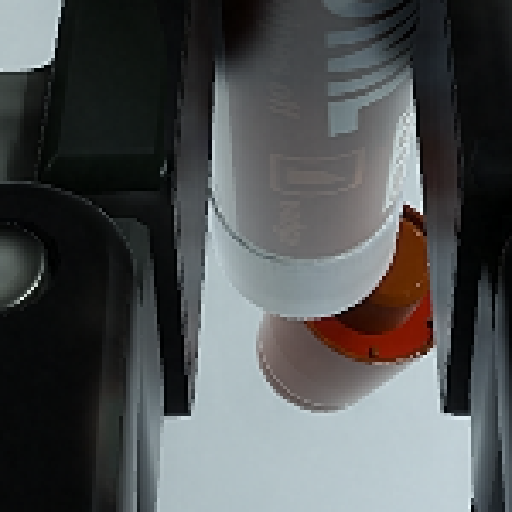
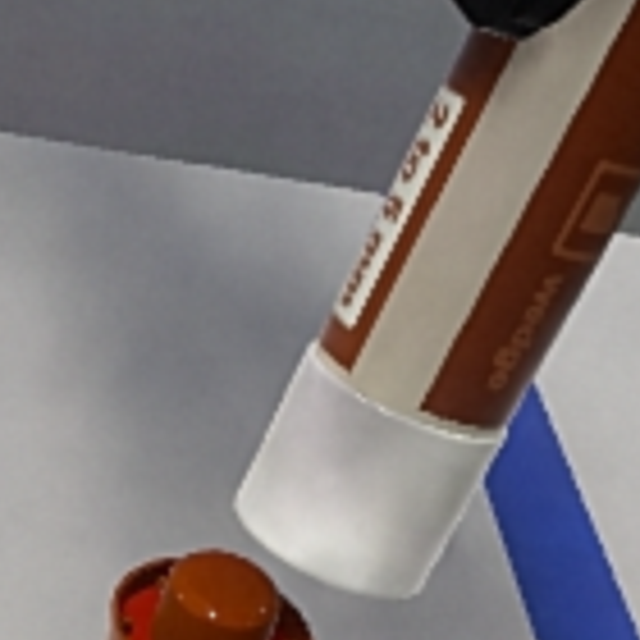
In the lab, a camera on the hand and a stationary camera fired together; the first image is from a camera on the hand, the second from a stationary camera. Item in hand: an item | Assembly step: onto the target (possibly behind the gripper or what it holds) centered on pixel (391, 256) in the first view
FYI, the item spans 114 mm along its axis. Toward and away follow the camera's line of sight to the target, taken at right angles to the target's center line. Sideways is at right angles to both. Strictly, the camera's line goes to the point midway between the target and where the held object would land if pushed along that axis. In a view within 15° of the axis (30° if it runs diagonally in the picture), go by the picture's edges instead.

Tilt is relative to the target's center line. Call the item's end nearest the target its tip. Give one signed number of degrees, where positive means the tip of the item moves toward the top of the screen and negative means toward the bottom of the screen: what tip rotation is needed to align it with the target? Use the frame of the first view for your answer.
-5
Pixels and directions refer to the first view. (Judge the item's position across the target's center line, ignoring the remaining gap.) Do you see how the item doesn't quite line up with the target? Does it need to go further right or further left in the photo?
It needs to go further right.
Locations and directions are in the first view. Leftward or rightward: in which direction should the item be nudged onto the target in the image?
Rightward
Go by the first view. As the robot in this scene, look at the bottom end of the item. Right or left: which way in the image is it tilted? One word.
right
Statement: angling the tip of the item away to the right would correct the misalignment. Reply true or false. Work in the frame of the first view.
false
